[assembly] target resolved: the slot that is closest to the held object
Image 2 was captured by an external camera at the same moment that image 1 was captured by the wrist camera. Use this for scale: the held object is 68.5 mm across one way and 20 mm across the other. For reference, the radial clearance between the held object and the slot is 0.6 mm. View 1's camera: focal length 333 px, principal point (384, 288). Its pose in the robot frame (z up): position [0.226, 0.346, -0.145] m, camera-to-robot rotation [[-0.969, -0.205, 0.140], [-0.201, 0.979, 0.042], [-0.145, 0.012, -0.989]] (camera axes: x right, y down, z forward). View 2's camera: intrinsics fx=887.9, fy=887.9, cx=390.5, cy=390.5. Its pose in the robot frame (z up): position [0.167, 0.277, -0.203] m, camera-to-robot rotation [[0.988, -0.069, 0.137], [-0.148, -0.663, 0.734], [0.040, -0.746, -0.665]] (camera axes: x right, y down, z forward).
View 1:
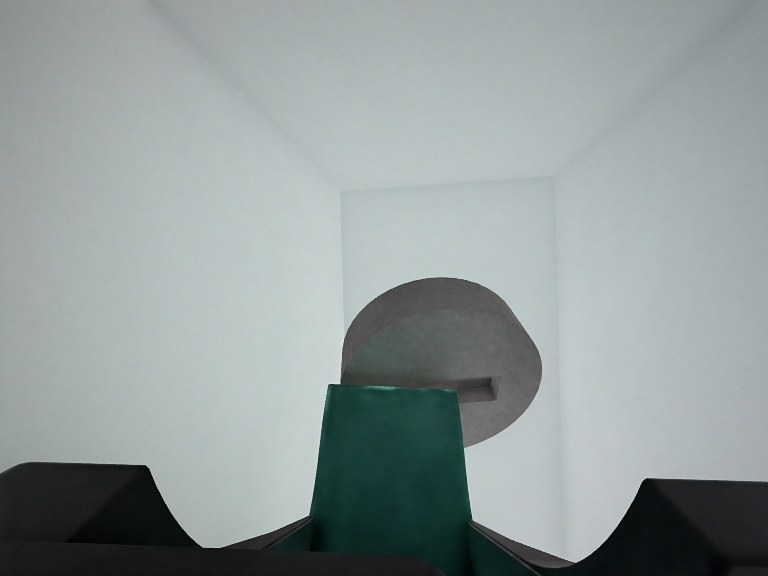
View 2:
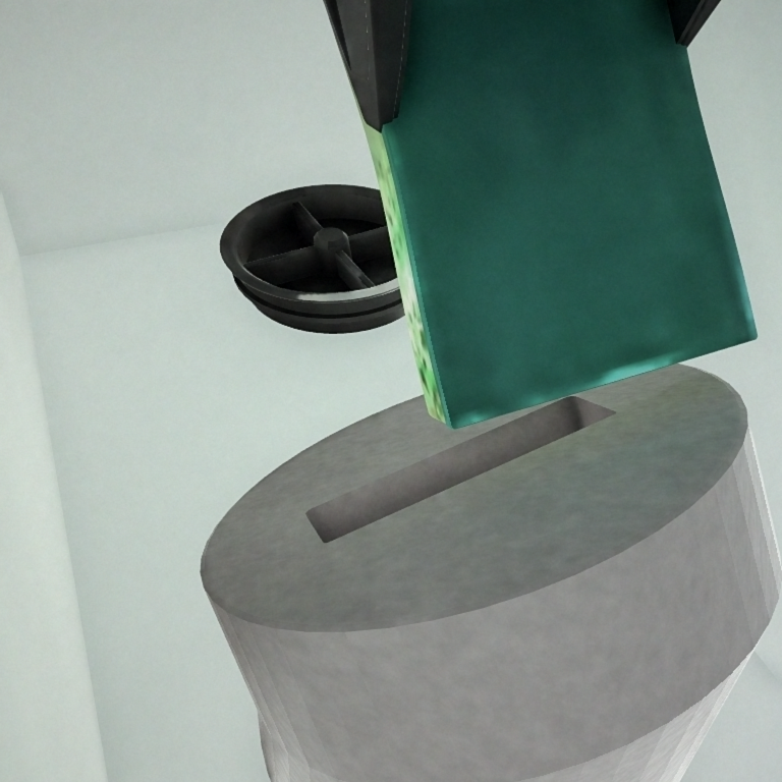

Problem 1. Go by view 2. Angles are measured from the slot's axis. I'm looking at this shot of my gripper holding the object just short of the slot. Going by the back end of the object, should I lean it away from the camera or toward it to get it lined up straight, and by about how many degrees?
Toward the camera, 9°
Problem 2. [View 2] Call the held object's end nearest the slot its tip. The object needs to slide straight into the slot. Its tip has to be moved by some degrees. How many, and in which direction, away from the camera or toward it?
9 degrees, away from the camera.
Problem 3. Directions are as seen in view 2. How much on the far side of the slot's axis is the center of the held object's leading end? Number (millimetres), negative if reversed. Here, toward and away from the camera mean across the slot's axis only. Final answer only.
0
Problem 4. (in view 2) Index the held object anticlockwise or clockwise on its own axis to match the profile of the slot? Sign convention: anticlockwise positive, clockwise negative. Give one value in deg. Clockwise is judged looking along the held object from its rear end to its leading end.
4
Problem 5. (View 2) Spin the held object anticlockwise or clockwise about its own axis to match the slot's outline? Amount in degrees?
4 degrees anticlockwise
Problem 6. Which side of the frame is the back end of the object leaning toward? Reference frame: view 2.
Right
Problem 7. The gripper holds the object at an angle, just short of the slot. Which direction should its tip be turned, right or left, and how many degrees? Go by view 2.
Right, 3 degrees
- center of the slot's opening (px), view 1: (441, 393)
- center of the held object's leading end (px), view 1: (391, 396)
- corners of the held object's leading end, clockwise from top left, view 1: (328, 383), (456, 388), (451, 409), (330, 404)
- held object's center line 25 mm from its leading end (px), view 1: (390, 441)
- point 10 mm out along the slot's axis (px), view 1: (445, 406)
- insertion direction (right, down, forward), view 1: [-0.06, -0.51, 0.86]
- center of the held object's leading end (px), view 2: (591, 380)
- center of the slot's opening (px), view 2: (458, 462)
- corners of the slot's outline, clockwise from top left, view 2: (303, 511), (571, 394), (618, 412), (324, 544)
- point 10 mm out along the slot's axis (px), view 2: (445, 422)
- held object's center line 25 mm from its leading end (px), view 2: (563, 266)
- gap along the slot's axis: 10 mm
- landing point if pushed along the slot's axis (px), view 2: (602, 421)
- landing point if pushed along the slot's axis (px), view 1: (390, 383)
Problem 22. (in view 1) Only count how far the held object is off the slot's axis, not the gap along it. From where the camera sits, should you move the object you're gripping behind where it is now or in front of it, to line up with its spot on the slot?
Behind
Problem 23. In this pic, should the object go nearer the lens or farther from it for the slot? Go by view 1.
Farther
